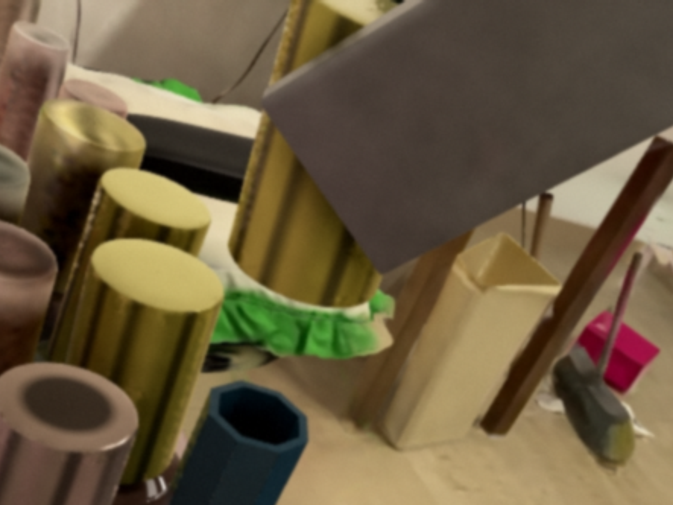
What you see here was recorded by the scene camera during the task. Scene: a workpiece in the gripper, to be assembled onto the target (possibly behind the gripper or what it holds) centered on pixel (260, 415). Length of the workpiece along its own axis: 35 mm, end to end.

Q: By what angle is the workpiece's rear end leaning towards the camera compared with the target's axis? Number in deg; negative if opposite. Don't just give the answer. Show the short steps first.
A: If it were straight, the workpiece would be seen about 65° from end-on
It's seen about 64° from end-on
Its rear end leans 65 - 64 = 1° towards the camera, so its leading end points away from the camera
So: 1

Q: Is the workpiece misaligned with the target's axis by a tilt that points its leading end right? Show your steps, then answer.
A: Leading end at (303,267)
30 mm back along its center line: (370,54)
If it were straight, that would be at (394,66)
The difference has a component of 27.2 px left
At about 8.54 px/mm, that's 27.2 / 8.54 = 3.2 mm
Its rear end leans asin(3.2 / 30) = 6° that way, so its leading end points right
So: Yes

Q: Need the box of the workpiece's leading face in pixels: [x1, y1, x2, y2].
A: [227, 228, 375, 309]

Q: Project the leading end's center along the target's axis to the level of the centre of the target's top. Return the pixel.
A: (244,399)
